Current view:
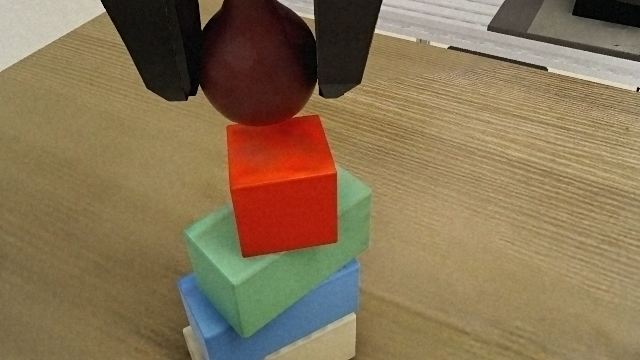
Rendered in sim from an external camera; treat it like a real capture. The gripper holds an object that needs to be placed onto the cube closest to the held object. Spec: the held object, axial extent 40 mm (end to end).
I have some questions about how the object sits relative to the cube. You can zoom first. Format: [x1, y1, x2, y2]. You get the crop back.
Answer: [120, 0, 410, 290]
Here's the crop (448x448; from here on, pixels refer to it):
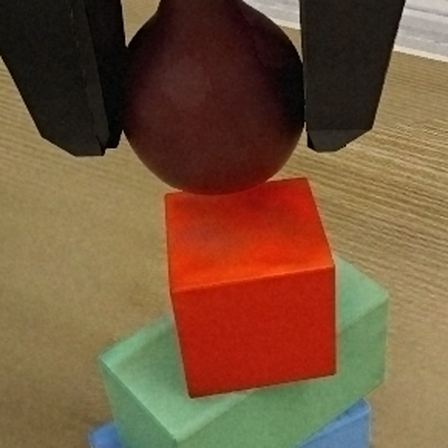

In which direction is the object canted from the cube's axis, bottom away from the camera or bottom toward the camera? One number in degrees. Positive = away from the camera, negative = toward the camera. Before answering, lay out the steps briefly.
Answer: Bottom at [218, 136]
20 mm back along its center line: [206, 47]
If it were straight, that would be at [206, 33]
The difference has a component of 11.8 px toward the camera
At about 2.87 px/mm, that's 11.8 / 2.87 = 4.1 mm
Its upper end leans asin(4.1 / 20) = 12° that way, so its bottom points away from the camera
So: +12

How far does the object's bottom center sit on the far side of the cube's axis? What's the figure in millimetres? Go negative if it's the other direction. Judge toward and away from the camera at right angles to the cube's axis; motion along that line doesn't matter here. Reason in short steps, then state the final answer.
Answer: Bottom at [218, 136], cube at [243, 227]
Gap along the axis ≈ 15.4 mm
Pushed straight on, it lands at [226, 205]
Its miss has a component of 23.0 px away from the camera
Scale that way ≈ 3.27 px/mm
Offset = 23.0 / 3.27 = 7.0 mm
So: +7.0

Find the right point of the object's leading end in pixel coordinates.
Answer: [299, 128]

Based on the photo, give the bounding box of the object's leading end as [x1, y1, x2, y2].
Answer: [137, 81, 299, 198]

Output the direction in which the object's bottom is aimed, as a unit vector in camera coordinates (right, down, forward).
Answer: [0.02, 0.59, 0.81]
